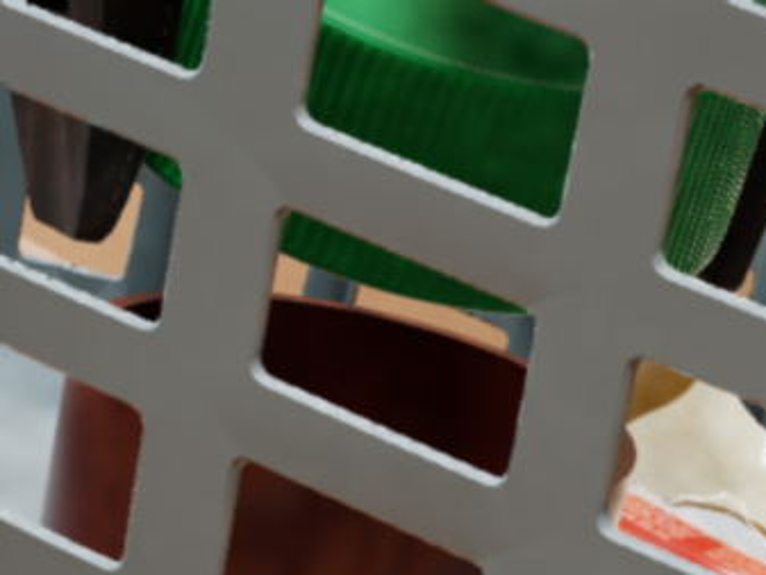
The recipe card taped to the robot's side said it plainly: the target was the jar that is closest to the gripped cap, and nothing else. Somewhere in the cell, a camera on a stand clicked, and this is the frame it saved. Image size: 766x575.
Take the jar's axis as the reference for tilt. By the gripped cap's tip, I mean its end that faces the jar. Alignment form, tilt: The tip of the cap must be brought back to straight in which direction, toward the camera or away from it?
The tip must be brought back 13.5° toward the camera.

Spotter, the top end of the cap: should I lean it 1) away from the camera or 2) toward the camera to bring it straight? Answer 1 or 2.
1

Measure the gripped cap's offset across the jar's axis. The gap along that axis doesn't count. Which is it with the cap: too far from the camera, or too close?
Too far from the camera, 4.0 mm.

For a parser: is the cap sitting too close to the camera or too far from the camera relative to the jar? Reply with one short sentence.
It is too far from the camera.

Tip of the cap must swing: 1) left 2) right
2

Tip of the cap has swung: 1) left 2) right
1

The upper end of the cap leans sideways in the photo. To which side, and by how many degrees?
Right, 4.9°

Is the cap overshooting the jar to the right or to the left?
left

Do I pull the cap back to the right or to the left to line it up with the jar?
right

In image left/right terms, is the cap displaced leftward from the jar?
Yes
